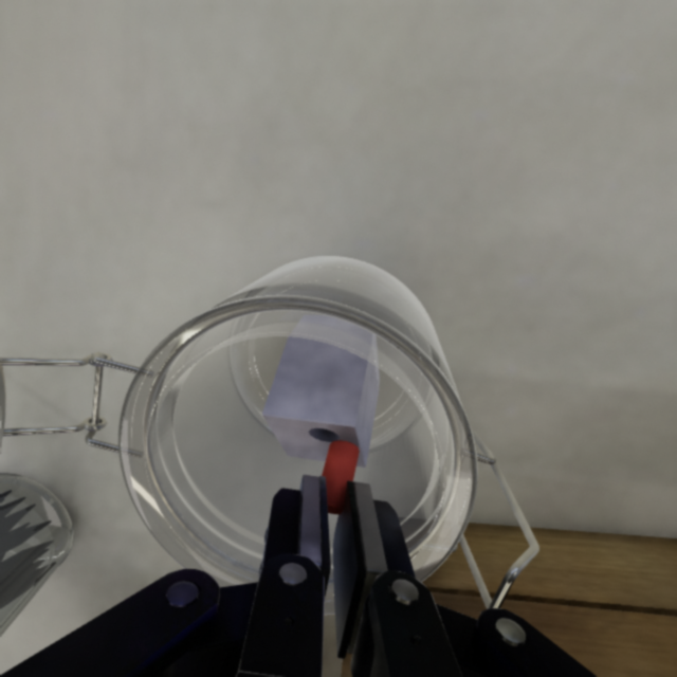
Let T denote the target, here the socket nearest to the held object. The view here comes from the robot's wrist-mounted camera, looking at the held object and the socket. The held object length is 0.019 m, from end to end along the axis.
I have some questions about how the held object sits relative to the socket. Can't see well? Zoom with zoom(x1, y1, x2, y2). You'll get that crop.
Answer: zoom(270, 390, 400, 520)
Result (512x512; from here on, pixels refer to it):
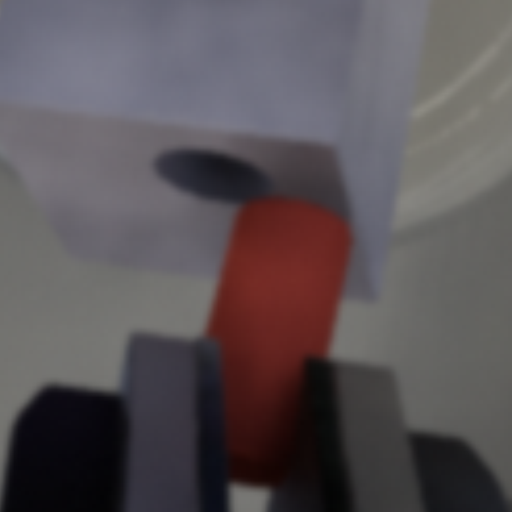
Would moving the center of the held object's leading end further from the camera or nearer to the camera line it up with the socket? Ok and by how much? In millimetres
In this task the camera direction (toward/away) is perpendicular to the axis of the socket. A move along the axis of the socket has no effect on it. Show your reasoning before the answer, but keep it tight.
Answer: Leading end at (296, 218), socket at (214, 177)
Gap along the axis ≈ 2.5 mm
Pushed straight in, it lands at (302, 188)
Its miss has a component of 8.8 px nearer to the camera
Scale that way ≈ 4.89 px/mm
Offset = 8.8 / 4.89 = 1.8 mm
Answer: further, 1.8 mm
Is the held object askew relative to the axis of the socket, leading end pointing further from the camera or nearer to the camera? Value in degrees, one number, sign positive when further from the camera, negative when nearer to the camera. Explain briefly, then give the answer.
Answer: If it were straight, the held object would be seen about 69° from end-on
It's seen about 69° from end-on
Its tail end leans 69 - 69 = 0°
Answer: 0
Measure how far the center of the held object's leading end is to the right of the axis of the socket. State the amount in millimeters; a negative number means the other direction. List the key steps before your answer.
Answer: Leading end at (296, 218), socket at (214, 177)
Gap along the axis ≈ 2.5 mm
Pushed straight in, it lands at (302, 188)
Its miss has a component of 88.4 px to the right
Scale that way ≈ 12.56 px/mm
Offset = 88.4 / 12.56 = 7.0 mm
Answer: 7.0
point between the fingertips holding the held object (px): (237, 453)
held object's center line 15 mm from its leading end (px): (255, 411)
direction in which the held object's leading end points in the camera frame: [0.21, -0.80, 0.57]
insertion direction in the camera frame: [0.20, -0.79, 0.57]
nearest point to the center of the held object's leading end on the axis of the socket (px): (207, 206)
